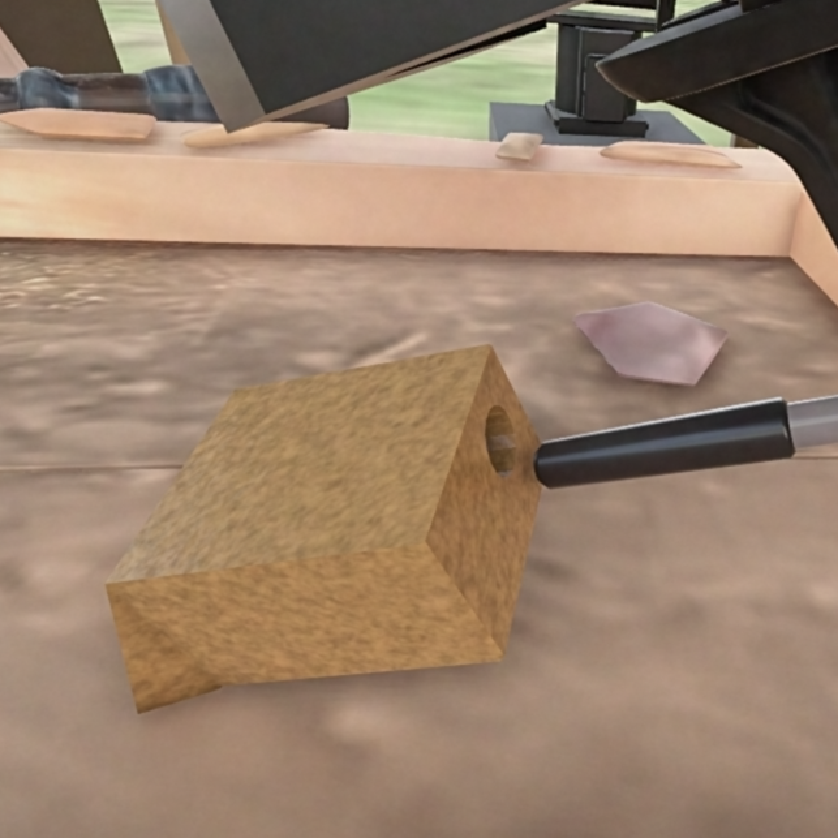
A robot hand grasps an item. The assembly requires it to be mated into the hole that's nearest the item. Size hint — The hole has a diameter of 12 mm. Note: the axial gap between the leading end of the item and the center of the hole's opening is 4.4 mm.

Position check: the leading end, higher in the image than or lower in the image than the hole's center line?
lower
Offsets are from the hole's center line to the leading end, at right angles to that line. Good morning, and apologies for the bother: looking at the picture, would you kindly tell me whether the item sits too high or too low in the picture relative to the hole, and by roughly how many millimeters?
Too low, by 5.3 mm
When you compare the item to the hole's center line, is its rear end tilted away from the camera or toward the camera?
toward
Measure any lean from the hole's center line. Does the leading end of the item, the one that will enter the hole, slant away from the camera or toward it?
away
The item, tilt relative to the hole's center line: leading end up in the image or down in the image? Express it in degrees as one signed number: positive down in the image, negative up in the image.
1
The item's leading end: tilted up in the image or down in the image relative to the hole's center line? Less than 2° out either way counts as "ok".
ok
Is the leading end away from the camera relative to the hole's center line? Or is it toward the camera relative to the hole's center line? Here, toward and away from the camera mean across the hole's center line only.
away
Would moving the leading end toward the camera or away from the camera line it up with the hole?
toward
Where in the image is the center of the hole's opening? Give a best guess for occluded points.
(501, 440)
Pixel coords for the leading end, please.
(540, 466)
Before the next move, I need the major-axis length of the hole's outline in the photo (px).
72 px
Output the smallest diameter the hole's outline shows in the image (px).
30 px
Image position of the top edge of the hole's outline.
(496, 404)
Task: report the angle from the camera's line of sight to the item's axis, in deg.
67°
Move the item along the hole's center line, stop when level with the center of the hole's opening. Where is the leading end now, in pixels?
(516, 470)
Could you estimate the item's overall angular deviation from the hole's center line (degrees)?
2°
